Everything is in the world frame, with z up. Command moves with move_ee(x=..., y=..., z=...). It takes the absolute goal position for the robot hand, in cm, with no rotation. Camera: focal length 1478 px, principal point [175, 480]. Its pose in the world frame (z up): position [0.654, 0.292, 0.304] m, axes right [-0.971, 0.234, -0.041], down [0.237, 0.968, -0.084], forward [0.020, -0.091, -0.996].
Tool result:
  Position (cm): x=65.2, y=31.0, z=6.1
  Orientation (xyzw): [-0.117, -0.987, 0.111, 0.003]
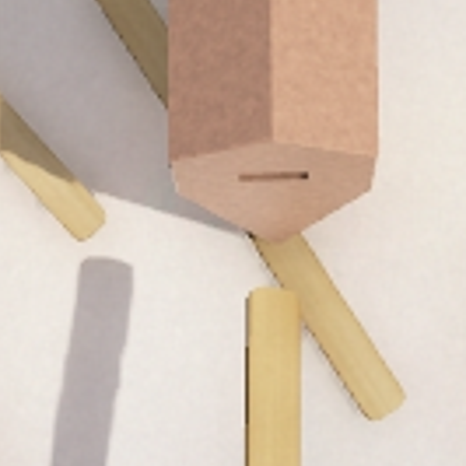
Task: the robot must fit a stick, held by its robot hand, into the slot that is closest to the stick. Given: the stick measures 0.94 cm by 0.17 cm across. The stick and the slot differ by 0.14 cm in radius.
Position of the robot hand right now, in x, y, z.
x=65.2, y=31.0, z=6.1
